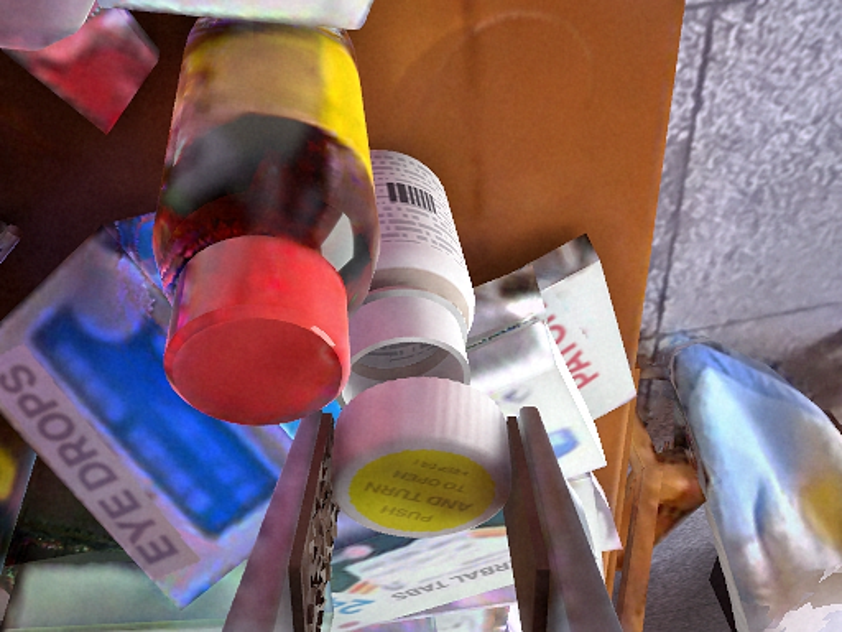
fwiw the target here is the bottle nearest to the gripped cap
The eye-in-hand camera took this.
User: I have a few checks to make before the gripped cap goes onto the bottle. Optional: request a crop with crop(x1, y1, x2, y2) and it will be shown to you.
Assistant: crop(290, 230, 570, 510)
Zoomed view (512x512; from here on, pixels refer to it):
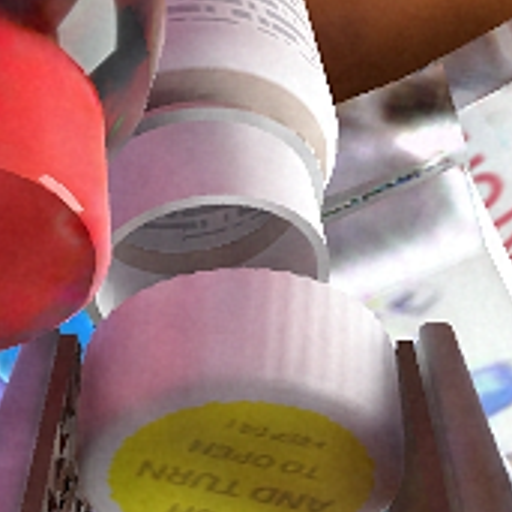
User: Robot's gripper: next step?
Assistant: Tilt the gripped cap's tail end 7° to the right, pivoting on its leading end. Shift the gripped cap 2.0 mm to the left and 2.6 mm nearer to the camera. Then slide it straight on.
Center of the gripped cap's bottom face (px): (239, 372)
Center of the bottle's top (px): (207, 283)
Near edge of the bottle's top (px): (192, 196)
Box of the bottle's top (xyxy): [84, 195, 329, 361]
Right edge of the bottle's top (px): (331, 261)
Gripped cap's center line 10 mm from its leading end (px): (240, 443)
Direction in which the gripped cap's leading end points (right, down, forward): [-0.01, -0.69, 0.72]
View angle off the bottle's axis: 49°
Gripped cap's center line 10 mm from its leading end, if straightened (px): (251, 442)
